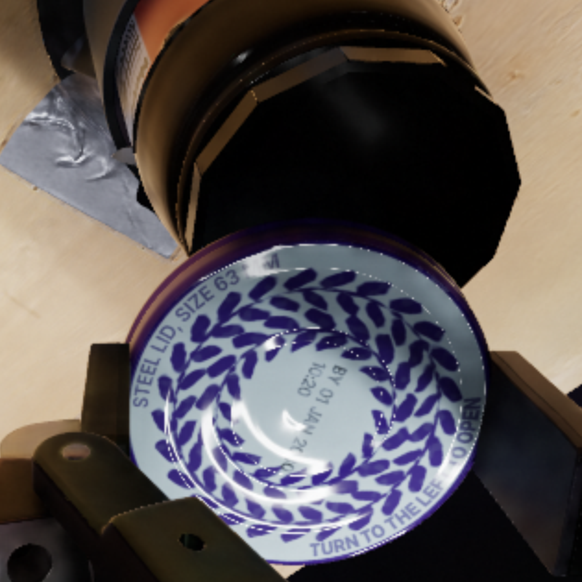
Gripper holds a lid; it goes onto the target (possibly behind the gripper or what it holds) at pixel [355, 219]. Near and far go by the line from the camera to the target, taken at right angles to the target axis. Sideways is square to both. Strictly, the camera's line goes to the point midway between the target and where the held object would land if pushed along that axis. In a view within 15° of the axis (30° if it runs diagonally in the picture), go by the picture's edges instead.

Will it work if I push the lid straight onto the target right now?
Not yet. Tilt the lid's tail end 15° away from the camera, pivoting on its leading end. Shift the lid 22.2 mm right and 20.3 mm towards the camera. Then slide it straight on.
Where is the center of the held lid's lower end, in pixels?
[298, 392]
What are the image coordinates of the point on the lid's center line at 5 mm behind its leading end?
[303, 405]
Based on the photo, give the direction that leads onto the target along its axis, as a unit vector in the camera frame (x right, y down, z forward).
[-0.10, -0.59, 0.80]
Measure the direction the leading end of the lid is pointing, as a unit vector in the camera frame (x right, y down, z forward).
[0.00, -0.38, 0.93]
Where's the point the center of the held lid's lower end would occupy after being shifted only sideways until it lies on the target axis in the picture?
[379, 261]
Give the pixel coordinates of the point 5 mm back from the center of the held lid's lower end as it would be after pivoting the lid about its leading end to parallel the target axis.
[305, 411]
